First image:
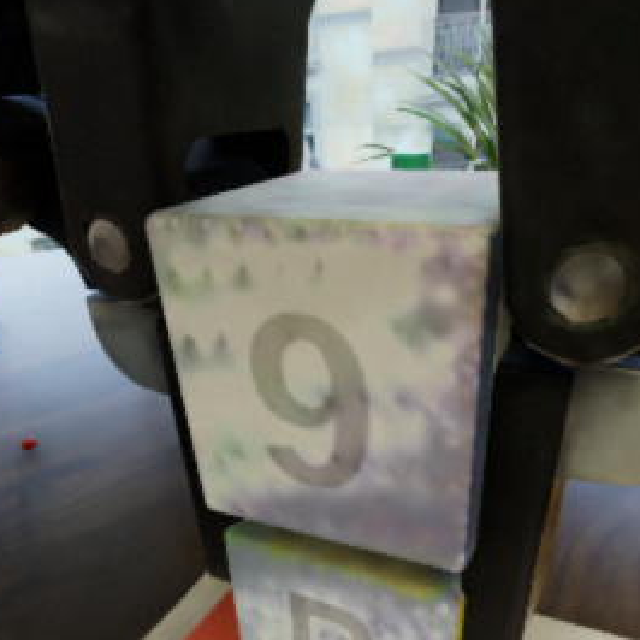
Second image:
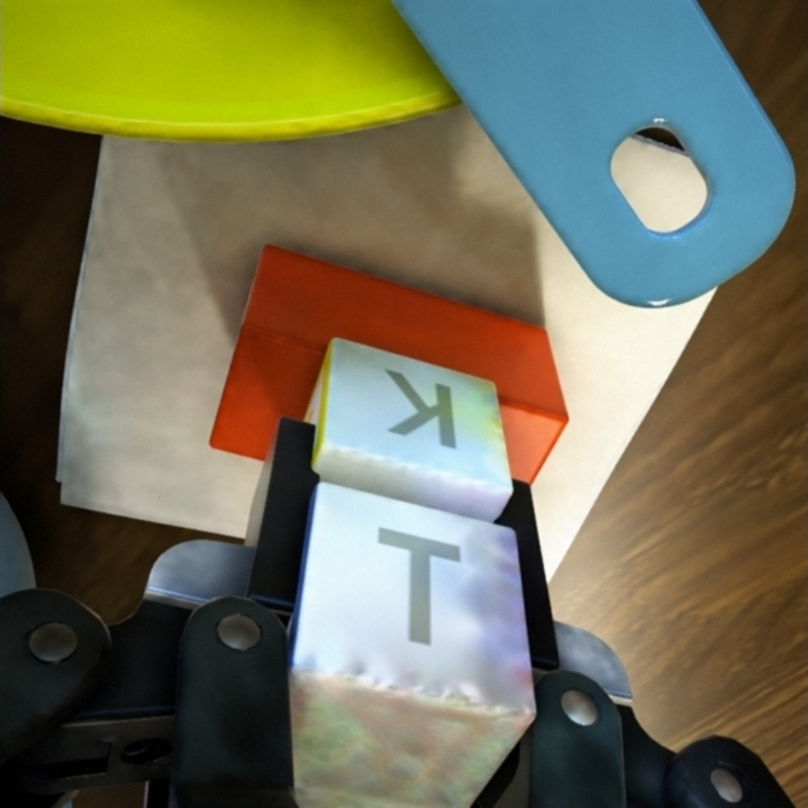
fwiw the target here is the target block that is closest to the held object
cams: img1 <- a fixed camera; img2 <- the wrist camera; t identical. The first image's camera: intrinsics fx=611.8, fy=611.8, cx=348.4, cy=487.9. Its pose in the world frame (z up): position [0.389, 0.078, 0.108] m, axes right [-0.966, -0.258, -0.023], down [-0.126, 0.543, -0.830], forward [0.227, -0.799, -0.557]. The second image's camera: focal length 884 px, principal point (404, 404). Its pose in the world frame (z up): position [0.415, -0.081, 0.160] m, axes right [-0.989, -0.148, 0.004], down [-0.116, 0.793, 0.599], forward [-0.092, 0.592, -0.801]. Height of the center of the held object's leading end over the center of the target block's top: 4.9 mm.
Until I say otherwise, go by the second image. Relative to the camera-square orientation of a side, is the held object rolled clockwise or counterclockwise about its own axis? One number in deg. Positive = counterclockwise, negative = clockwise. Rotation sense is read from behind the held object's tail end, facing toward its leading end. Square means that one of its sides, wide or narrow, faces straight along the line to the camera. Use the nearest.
-16
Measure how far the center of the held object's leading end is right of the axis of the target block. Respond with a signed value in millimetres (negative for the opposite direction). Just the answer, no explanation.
0
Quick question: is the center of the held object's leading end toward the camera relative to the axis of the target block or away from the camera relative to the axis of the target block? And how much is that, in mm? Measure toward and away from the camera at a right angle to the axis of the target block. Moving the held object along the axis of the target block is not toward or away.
Away, 2 mm
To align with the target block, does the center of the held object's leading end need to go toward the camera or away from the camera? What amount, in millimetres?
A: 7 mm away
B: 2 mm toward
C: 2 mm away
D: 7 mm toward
B
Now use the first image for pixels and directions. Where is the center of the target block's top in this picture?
(381, 494)
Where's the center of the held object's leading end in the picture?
(378, 471)
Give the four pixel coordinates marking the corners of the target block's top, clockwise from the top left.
(218, 530), (330, 423), (523, 462), (461, 602)
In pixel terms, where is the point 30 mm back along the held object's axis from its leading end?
(373, 197)
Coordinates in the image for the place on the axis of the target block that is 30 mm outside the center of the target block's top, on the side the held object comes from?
(384, 246)
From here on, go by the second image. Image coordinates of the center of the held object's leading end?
(387, 570)
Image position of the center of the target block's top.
(389, 536)
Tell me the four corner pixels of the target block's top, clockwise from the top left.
(321, 441), (517, 491), (446, 616), (271, 577)
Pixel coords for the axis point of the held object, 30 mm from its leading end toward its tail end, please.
(380, 754)
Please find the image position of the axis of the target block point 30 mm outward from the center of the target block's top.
(387, 708)
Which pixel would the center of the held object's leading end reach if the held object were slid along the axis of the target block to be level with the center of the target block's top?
(387, 546)
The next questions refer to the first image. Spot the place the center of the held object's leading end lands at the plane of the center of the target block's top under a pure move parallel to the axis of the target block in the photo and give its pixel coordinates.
(378, 504)
